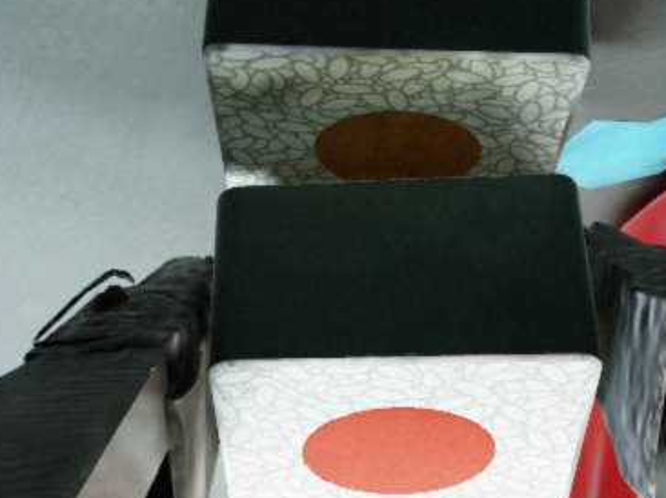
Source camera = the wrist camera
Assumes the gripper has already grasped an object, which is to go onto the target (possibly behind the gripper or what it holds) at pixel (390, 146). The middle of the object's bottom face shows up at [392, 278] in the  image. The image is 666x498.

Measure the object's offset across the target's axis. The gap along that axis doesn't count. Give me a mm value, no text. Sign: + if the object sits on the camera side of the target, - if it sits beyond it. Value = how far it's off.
-12.5
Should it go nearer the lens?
Yes
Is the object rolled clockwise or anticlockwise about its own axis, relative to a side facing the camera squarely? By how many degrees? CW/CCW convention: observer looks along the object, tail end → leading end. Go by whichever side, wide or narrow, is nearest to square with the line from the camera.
Clockwise, 2.6°
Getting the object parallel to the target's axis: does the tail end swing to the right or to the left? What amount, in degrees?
Left, 4.3°
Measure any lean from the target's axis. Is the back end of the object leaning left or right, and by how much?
Right, 4.3°
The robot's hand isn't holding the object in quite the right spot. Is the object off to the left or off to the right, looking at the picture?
It's off to the right.
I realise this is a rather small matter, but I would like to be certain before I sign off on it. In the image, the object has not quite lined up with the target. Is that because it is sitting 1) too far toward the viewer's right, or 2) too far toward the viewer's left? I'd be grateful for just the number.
1
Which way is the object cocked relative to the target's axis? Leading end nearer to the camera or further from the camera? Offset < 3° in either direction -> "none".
Further
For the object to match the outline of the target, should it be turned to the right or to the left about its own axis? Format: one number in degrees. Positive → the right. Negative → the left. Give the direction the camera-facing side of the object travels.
1.0
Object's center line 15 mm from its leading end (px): [399, 398]
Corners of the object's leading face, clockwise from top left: [207, 181], [582, 169], [543, 356], [238, 367]
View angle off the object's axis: 56.5°
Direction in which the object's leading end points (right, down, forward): [-0.04, -0.82, 0.57]
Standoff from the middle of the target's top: 9.9 mm
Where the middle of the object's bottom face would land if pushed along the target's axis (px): [394, 198]
